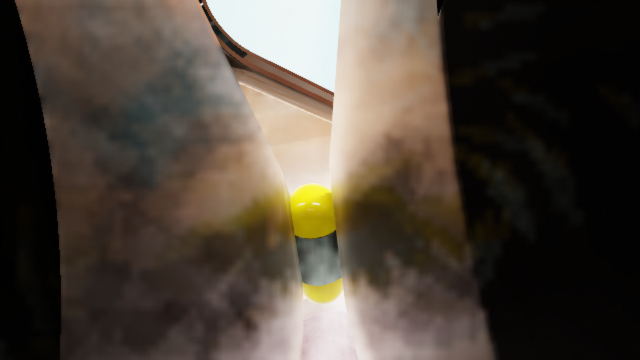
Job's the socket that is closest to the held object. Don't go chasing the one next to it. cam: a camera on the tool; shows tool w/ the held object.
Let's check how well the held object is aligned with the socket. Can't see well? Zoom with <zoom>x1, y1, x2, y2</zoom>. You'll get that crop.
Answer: <zoom>200, 100, 460, 360</zoom>
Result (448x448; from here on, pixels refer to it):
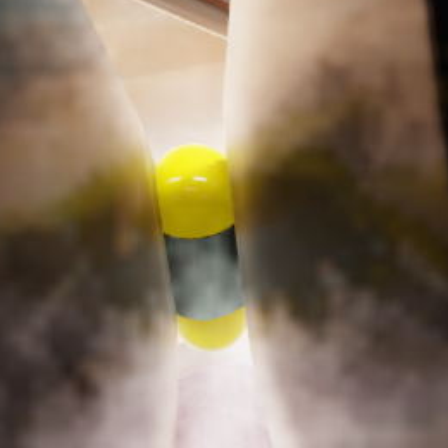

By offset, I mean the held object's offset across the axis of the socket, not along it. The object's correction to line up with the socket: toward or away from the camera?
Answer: Toward

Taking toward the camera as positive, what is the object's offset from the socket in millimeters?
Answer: -3.3 mm

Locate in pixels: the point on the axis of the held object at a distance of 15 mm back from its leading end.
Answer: (197, 214)

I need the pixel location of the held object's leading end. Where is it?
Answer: (214, 341)

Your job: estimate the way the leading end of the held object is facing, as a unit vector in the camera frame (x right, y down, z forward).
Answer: [0.11, 0.86, 0.49]

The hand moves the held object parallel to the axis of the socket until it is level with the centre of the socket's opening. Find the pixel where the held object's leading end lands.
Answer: (220, 387)

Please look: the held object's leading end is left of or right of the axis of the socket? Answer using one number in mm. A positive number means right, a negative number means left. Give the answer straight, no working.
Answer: -0.3

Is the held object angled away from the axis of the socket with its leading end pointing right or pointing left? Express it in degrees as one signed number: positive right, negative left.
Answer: 1

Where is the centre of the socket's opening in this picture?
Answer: (226, 411)

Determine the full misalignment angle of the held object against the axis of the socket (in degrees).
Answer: 1
